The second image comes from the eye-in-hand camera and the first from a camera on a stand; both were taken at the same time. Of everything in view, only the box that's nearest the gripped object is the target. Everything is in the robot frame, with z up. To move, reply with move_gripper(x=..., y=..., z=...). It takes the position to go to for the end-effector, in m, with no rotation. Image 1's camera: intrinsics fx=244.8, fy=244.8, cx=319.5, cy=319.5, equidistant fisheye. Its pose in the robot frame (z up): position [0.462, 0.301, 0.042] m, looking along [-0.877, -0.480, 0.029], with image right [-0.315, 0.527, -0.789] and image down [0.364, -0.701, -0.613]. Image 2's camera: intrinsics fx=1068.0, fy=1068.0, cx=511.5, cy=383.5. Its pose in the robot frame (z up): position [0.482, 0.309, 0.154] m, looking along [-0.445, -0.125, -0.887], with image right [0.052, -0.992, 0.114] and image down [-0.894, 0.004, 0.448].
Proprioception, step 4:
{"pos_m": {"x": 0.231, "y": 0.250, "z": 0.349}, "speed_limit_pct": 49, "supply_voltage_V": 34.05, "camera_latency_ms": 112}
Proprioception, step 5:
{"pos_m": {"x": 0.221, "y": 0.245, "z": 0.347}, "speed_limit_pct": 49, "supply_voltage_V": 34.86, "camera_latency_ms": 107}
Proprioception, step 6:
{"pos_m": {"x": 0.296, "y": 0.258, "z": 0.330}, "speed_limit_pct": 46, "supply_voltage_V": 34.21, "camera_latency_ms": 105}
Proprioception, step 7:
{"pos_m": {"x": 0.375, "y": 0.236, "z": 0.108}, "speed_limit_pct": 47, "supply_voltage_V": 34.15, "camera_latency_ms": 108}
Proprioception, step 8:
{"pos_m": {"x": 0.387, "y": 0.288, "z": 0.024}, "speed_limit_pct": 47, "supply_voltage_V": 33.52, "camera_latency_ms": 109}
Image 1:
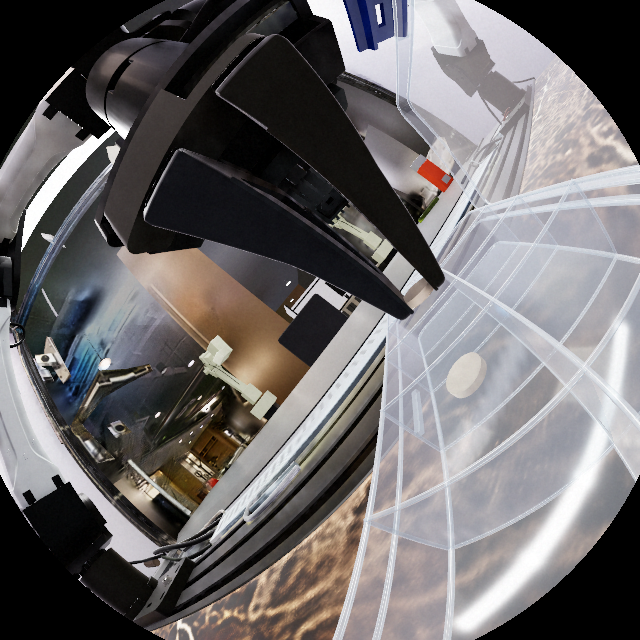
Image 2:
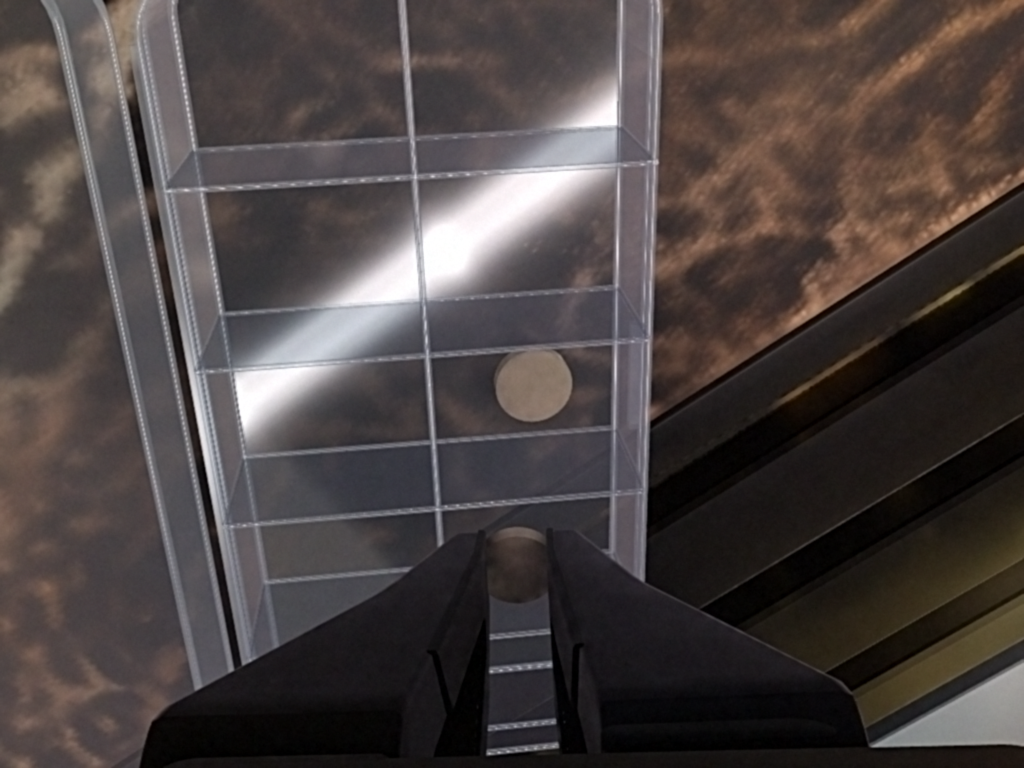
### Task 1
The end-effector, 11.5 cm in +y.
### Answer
move_gripper(x=0.387, y=0.403, z=0.024)
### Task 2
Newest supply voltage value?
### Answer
33.52 V
